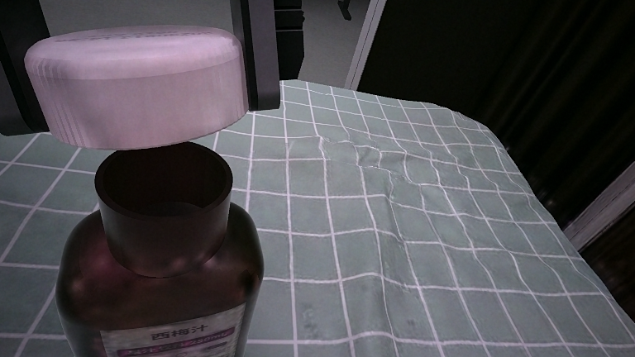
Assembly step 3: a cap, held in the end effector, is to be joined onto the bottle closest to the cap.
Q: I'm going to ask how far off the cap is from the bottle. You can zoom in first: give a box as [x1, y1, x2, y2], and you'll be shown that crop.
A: [0, 10, 320, 330]
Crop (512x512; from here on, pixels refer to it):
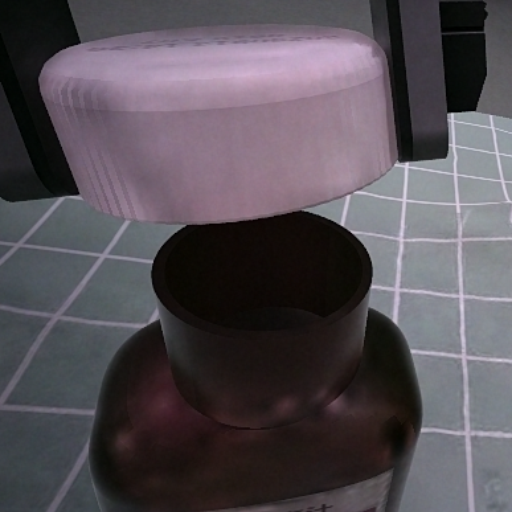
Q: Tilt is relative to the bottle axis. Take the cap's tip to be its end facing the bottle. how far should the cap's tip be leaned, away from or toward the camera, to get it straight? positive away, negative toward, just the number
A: +13°
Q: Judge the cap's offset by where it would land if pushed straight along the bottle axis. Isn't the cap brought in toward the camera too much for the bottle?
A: Yes
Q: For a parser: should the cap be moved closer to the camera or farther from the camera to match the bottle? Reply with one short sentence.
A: It should be moved farther from the camera.
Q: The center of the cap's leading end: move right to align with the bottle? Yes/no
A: Yes
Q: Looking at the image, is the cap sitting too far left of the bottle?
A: Yes
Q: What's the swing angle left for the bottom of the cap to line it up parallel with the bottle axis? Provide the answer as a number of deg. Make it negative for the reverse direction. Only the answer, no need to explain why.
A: 10
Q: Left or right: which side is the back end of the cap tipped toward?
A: Left
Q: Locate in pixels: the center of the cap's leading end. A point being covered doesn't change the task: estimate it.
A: (253, 163)
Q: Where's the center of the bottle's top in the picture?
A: (269, 264)
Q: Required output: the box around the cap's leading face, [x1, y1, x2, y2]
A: [81, 123, 398, 226]
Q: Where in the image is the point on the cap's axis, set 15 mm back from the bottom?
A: (227, 53)
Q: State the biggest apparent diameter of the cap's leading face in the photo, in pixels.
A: 320 px
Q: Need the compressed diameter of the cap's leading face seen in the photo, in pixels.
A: 94 px
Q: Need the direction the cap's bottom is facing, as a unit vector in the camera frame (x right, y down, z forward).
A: [0.00, 0.86, 0.50]
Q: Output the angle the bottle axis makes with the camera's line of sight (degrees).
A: 49°
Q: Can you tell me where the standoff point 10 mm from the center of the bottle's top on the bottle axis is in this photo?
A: (268, 217)
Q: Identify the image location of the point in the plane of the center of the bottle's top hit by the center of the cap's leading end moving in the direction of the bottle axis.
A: (258, 272)
